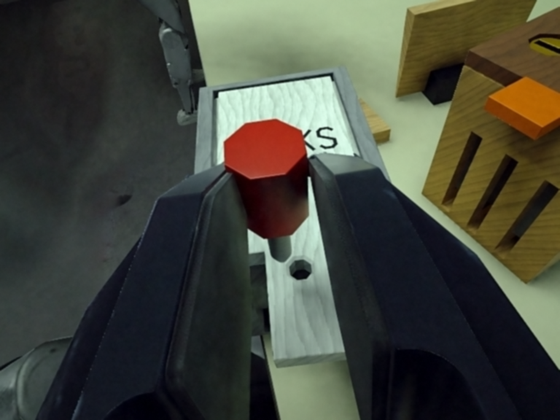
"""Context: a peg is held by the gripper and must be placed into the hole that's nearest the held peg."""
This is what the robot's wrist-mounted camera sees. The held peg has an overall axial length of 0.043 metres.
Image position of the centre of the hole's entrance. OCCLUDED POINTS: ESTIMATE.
(300,268)
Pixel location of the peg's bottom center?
(282,258)
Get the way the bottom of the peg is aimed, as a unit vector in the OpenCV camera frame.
[0.08, 0.59, 0.81]
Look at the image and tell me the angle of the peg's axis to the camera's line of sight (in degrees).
29°
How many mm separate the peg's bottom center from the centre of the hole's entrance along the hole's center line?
14.9 mm
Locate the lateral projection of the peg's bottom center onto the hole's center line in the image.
(297,243)
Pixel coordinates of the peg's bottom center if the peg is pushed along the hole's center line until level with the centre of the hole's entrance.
(286,281)
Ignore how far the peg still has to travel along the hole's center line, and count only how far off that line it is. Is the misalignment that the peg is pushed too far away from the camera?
No
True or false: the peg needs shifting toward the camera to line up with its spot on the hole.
False
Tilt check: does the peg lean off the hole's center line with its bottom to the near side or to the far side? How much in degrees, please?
far side, 1°
